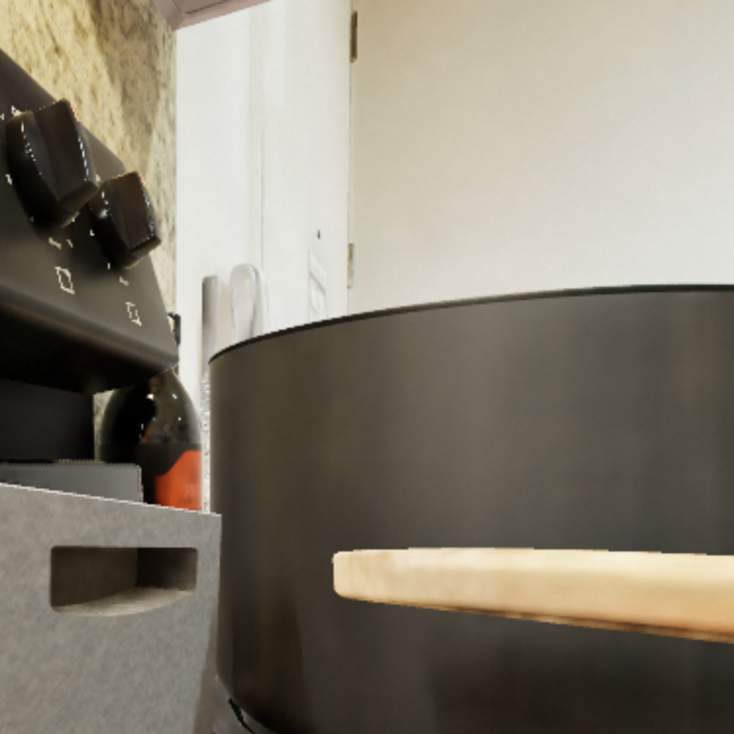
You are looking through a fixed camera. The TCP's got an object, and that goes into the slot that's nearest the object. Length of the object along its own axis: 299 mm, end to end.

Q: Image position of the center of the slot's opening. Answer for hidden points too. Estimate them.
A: [138, 580]
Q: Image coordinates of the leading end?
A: [337, 572]
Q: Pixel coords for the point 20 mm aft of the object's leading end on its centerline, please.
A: [516, 581]
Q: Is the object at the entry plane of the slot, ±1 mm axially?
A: no
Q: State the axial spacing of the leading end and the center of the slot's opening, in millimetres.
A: 27.6
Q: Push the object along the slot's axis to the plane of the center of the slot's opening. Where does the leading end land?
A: [145, 560]
